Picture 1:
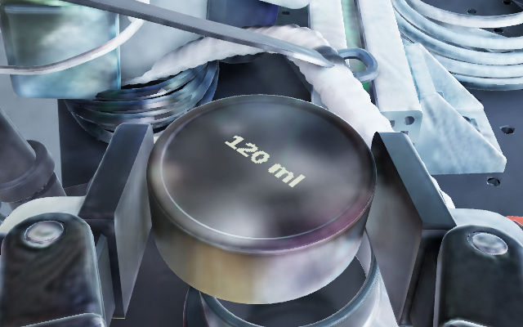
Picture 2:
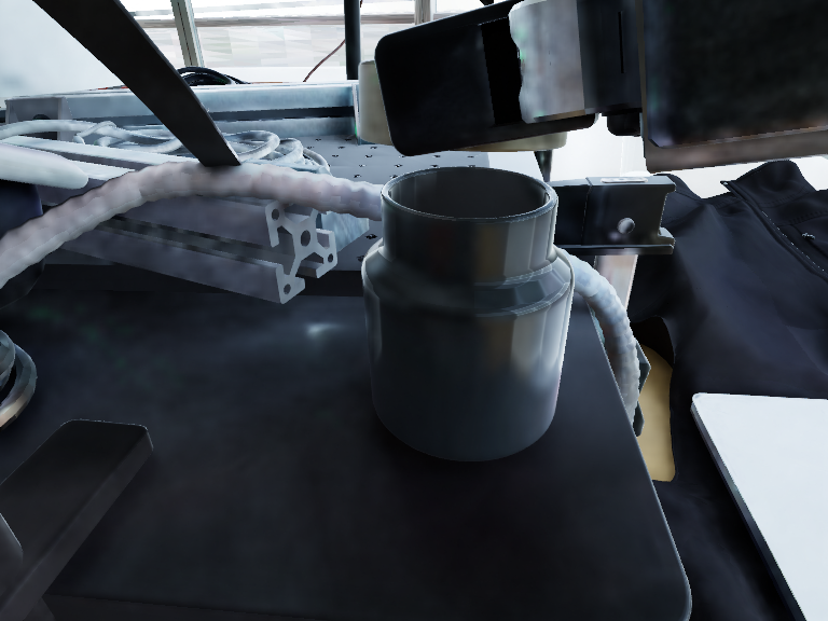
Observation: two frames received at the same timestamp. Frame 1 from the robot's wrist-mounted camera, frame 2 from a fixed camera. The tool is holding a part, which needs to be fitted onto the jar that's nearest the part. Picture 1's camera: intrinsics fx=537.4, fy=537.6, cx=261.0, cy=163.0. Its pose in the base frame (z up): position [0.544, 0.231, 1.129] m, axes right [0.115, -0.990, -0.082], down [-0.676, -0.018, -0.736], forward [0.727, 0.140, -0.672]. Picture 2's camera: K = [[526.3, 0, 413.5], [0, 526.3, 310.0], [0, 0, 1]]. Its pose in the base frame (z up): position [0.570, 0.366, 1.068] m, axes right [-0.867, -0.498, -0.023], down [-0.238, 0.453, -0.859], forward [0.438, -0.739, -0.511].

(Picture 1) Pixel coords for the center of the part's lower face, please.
(259, 213)
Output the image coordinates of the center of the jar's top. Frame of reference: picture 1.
(286, 249)
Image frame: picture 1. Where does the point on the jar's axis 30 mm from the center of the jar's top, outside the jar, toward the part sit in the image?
(279, 158)
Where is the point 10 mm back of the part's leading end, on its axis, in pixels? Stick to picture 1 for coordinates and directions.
(261, 181)
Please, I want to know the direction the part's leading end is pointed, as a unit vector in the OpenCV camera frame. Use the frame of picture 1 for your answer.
[-0.06, 0.75, 0.66]
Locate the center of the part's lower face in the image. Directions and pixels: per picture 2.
(460, 140)
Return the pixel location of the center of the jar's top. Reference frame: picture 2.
(467, 188)
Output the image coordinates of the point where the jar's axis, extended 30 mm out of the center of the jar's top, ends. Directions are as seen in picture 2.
(471, 61)
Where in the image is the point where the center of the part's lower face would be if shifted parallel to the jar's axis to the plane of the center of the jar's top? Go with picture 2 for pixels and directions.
(459, 194)
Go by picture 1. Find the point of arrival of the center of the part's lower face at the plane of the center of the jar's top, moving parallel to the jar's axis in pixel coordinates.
(263, 249)
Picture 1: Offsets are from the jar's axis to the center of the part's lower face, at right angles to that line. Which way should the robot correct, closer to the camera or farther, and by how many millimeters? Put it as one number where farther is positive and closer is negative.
-0.6 mm
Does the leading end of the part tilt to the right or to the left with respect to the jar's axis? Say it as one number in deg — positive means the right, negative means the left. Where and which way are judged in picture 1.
-8
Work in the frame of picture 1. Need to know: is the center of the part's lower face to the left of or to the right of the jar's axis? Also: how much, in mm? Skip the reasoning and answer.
5.6 mm left
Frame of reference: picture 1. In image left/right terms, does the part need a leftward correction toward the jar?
No
